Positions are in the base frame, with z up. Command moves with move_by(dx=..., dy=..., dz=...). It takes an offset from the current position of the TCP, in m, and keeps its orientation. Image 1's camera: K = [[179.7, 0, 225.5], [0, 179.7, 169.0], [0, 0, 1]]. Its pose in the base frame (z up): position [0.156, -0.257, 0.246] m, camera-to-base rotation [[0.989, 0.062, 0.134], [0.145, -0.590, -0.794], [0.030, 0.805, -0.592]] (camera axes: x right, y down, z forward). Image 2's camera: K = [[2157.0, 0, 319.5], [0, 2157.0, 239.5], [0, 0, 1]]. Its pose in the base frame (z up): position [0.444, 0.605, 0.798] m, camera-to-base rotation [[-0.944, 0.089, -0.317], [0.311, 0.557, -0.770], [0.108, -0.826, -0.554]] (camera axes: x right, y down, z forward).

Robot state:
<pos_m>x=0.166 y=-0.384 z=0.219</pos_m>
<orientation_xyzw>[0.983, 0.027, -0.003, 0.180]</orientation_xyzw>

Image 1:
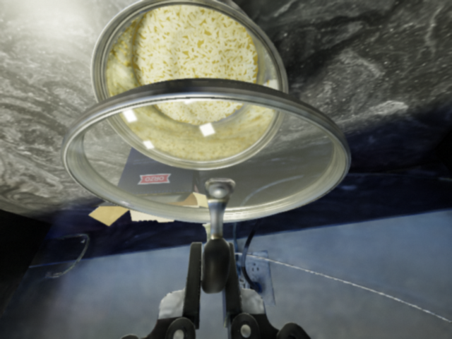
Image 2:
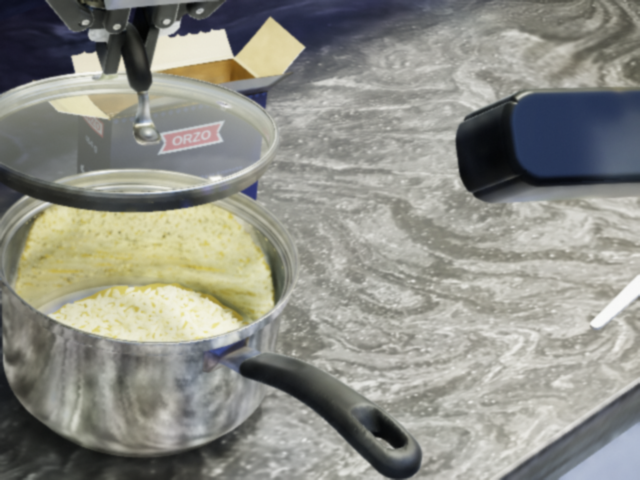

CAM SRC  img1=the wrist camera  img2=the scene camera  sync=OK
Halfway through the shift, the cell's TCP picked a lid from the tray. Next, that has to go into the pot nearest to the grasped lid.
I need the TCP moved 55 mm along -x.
move_by(dx=-0.055, dy=0.000, dz=0.000)
